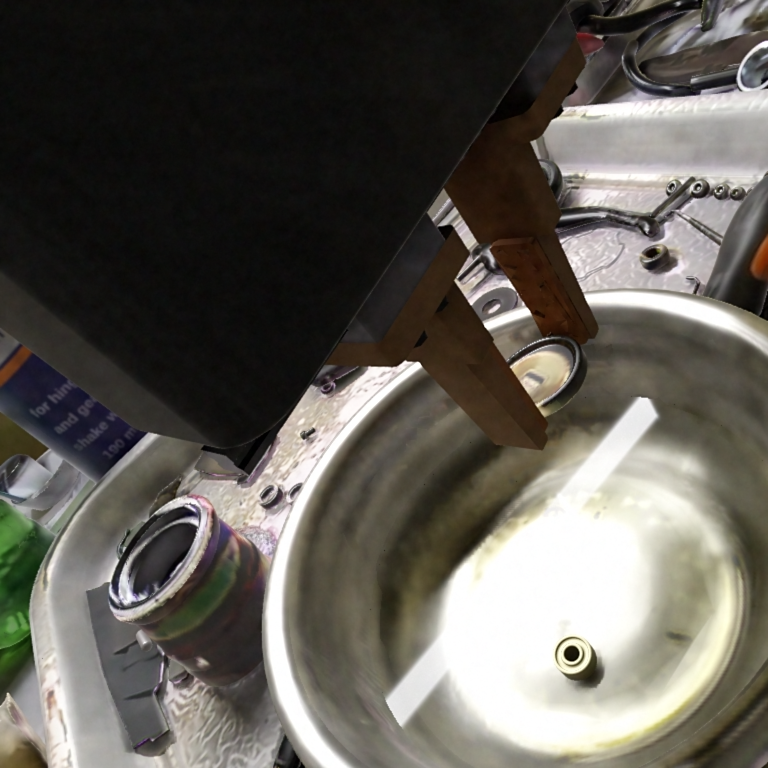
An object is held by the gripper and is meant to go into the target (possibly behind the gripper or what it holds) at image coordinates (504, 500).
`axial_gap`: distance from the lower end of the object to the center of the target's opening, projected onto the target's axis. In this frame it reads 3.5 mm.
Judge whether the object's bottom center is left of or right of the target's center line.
right
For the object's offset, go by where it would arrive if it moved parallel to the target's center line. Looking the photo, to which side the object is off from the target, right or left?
Right
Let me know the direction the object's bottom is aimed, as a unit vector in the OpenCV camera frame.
[0.63, 0.63, 0.45]
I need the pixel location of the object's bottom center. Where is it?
(538, 385)
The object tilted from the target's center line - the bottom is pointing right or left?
right
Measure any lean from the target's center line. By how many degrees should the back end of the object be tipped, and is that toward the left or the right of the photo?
6°, toward the right.
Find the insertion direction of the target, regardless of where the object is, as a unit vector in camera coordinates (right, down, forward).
[0.53, 0.65, 0.54]
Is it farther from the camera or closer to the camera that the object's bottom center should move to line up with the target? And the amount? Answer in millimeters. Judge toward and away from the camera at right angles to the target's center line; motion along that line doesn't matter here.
closer, 23.3 mm
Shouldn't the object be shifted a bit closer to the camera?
Yes
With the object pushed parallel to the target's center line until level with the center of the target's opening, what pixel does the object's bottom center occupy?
(543, 394)
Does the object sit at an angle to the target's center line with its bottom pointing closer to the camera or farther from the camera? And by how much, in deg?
closer, 6°
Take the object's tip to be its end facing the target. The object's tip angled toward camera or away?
toward
